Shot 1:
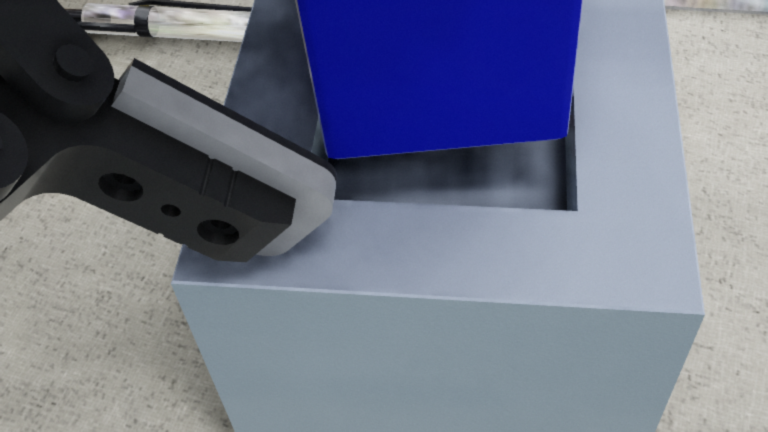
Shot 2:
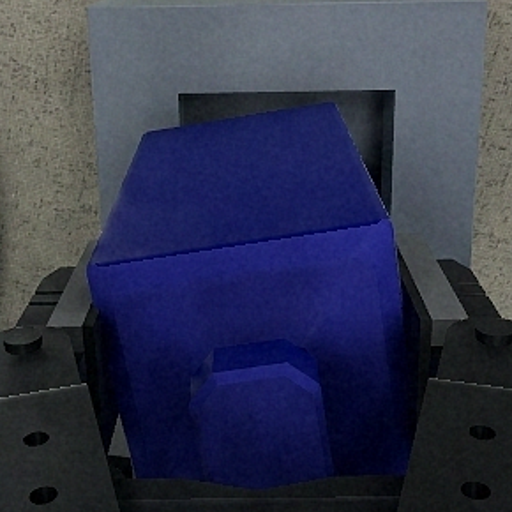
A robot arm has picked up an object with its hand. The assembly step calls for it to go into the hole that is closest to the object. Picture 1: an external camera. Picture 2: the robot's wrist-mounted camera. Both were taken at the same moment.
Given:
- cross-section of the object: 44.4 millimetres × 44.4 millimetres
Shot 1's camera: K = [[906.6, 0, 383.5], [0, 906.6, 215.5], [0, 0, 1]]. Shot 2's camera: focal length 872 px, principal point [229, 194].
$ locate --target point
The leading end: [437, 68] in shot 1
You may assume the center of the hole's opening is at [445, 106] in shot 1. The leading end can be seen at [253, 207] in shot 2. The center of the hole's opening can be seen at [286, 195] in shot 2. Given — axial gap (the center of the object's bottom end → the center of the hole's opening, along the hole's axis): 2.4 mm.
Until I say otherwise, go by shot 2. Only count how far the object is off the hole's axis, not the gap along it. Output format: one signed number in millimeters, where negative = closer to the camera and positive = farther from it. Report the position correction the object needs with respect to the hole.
-1.3

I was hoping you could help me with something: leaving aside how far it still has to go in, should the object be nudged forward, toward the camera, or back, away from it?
forward
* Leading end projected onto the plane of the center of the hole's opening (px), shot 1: [437, 77]
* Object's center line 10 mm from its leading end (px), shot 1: [435, 29]
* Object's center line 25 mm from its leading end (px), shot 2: [255, 247]
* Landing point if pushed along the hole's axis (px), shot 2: [253, 204]

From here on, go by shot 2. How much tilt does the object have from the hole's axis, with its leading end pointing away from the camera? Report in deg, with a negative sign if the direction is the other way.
-2

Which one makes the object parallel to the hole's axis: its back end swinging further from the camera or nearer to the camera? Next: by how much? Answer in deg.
2 degrees nearer

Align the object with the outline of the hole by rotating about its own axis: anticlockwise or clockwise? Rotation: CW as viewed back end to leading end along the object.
Clockwise

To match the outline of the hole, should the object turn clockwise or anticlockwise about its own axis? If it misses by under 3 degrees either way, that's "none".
Clockwise

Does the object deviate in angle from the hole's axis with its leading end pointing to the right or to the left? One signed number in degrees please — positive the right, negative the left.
0
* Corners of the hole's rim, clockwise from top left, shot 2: [177, 92], [395, 88], [389, 291], [185, 294]
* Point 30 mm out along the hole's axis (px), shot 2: [294, 238]
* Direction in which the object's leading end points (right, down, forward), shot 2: [0.01, -0.32, 0.95]

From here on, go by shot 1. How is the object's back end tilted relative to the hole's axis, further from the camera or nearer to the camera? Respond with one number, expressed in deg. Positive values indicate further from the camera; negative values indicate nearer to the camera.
0

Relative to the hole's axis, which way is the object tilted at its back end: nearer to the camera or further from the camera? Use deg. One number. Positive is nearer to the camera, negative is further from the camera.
0

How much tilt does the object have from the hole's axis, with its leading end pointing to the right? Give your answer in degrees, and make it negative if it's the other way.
2

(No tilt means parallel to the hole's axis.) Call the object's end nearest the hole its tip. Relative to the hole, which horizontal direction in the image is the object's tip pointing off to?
Right
